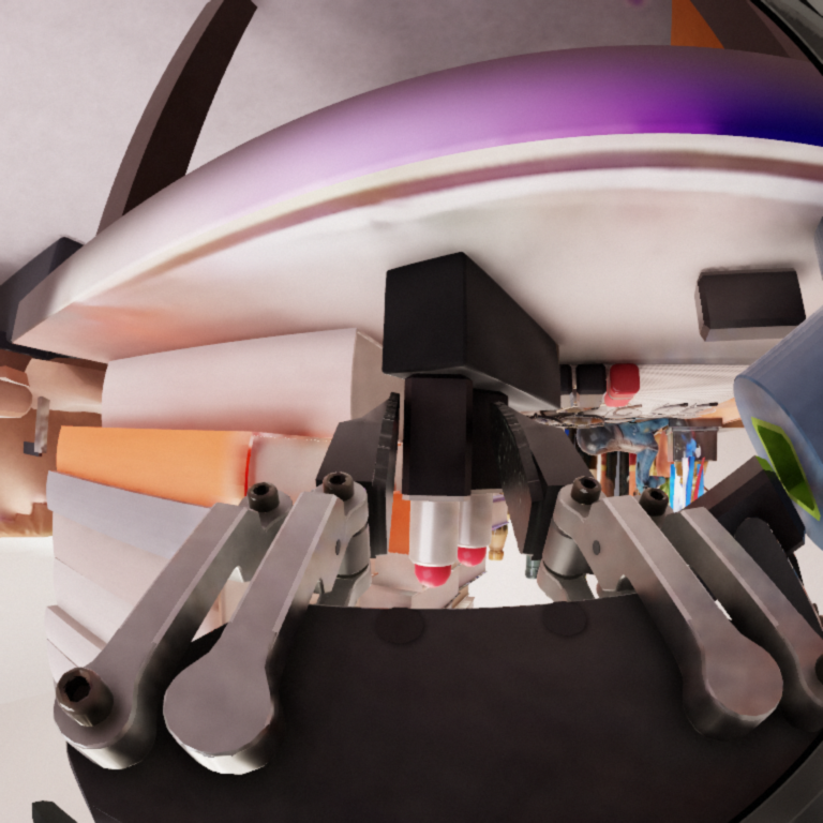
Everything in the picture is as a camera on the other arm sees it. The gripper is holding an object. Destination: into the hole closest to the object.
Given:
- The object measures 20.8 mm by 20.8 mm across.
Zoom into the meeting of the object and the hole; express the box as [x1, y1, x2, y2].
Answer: [573, 370, 823, 620]
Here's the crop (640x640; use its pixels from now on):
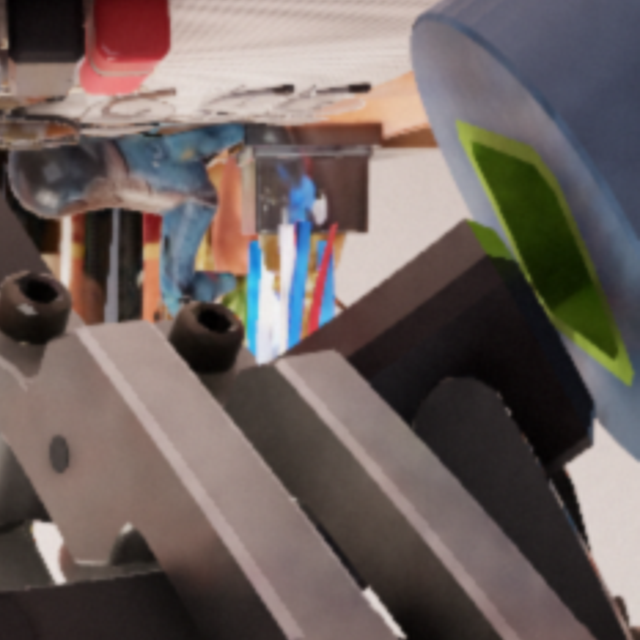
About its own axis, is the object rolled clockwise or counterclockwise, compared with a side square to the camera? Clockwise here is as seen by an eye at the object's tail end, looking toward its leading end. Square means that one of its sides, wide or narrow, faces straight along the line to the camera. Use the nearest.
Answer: Clockwise
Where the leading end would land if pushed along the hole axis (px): [588, 279]
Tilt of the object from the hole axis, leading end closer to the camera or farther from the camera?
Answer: Closer
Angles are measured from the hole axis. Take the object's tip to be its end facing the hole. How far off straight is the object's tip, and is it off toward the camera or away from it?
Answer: 12°, toward the camera
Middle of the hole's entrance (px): [543, 245]
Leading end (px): [545, 312]
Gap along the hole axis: 0.0054 m
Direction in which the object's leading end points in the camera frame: [0.58, -0.61, -0.54]
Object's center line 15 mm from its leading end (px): [417, 405]
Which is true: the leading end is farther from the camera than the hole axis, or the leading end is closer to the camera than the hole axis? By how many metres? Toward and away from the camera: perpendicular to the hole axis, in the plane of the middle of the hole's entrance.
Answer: Closer, 0.0088 m
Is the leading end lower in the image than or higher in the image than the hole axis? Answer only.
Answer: Lower
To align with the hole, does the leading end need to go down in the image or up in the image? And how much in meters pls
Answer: Up, 0.0054 m
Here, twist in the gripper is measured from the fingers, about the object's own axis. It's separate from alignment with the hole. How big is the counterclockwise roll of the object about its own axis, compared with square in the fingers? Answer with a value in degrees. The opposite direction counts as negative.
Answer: 8
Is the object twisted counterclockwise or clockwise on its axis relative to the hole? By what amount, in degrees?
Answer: Counterclockwise, 8 degrees
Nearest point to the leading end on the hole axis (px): [503, 275]
